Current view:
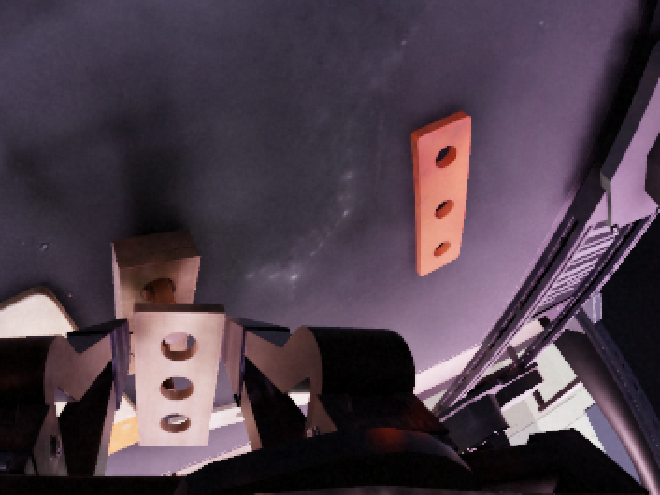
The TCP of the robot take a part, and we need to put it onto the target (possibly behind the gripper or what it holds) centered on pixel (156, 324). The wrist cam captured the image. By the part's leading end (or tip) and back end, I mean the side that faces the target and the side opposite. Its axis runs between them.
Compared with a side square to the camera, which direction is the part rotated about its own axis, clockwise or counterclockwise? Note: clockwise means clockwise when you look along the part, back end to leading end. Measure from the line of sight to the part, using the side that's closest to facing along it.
clockwise
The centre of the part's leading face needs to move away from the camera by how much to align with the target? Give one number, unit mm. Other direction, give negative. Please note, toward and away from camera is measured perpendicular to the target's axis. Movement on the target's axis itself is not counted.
0
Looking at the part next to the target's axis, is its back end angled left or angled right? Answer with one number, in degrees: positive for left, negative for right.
+11
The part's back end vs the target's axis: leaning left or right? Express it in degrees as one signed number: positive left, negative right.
+11
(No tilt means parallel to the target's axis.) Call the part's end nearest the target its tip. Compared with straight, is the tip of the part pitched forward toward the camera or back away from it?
The tip is pitched back away from the camera.
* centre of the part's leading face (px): [175, 380]
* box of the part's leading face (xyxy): [133, 302, 223, 437]
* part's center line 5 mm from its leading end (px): [175, 390]
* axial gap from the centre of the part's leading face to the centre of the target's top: 27 mm
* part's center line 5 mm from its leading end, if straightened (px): [179, 391]
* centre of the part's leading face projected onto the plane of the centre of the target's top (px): [157, 324]
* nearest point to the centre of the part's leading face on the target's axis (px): [175, 379]
